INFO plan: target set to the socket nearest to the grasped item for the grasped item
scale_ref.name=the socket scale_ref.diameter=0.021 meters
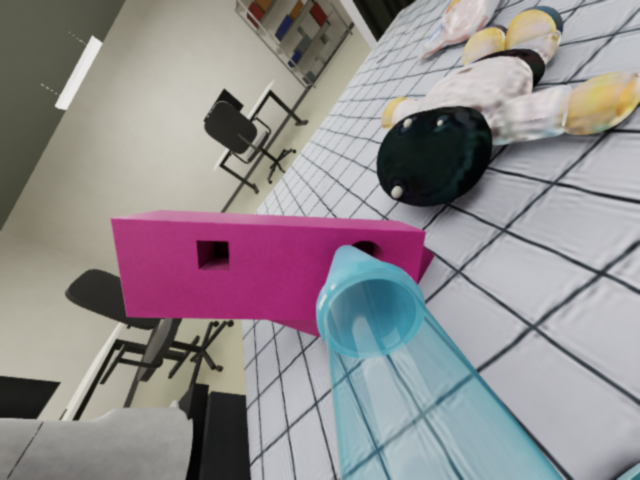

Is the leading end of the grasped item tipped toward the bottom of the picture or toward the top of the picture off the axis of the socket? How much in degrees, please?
7° up
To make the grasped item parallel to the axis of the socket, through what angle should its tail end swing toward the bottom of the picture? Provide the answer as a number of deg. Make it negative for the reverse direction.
-7
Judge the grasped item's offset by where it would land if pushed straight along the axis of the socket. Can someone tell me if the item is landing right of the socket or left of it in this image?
It's landing left of it.
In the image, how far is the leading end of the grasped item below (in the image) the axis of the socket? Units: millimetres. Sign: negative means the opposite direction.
-4
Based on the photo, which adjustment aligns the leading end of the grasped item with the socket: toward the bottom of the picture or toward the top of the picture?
Down
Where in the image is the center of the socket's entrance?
x=363, y=260
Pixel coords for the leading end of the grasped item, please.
x=346, y=255
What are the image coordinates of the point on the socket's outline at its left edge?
x=342, y=261
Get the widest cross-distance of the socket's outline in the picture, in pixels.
42
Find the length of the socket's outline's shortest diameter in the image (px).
39
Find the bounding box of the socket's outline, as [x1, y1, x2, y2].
[342, 240, 384, 280]
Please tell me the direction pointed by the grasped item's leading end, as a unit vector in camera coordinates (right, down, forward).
[-0.06, -0.34, 0.94]
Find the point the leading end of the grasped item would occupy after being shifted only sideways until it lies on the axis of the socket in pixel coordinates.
x=364, y=262
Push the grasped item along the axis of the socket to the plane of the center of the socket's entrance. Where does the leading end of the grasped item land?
x=345, y=254
